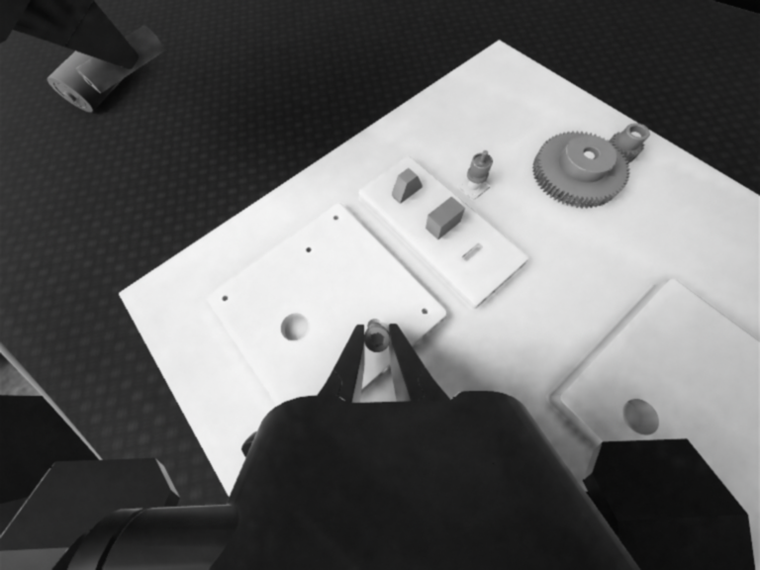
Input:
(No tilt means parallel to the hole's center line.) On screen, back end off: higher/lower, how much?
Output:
Lower, 23.9°
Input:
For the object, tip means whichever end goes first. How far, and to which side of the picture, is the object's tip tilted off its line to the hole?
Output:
5.0° to the left
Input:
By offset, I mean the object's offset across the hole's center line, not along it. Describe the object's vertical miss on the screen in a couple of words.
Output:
Too far down
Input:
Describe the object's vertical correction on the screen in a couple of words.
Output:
Move it up
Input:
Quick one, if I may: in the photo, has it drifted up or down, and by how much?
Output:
Down, 2.9 mm
